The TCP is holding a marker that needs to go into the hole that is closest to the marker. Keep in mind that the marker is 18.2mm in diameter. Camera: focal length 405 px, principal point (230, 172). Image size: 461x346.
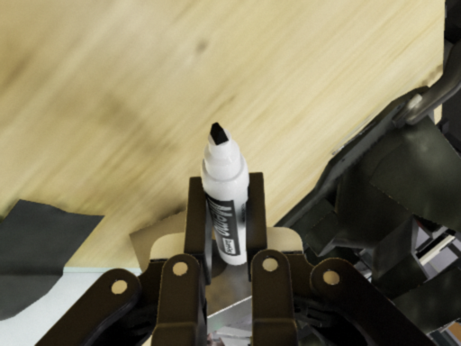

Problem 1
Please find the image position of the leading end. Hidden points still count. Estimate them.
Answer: (236, 248)

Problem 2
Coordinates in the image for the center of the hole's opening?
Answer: (207, 258)

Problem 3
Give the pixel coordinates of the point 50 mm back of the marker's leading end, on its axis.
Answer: (230, 212)

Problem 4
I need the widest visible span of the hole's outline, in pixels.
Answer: 42 px

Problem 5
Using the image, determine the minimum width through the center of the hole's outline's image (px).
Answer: 39 px

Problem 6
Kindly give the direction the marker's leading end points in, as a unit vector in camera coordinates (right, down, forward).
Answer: [0.06, 0.46, 0.88]

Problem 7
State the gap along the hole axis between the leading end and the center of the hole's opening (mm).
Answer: 8 mm

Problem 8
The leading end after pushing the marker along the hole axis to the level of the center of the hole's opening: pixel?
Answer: (236, 253)

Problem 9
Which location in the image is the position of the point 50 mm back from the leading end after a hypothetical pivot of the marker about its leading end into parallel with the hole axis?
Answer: (231, 205)

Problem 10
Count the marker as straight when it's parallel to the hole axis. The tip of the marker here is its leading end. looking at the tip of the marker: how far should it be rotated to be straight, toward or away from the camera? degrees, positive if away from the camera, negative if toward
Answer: -3.7°

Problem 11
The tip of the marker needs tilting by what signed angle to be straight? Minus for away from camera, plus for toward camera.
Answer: +3.7°
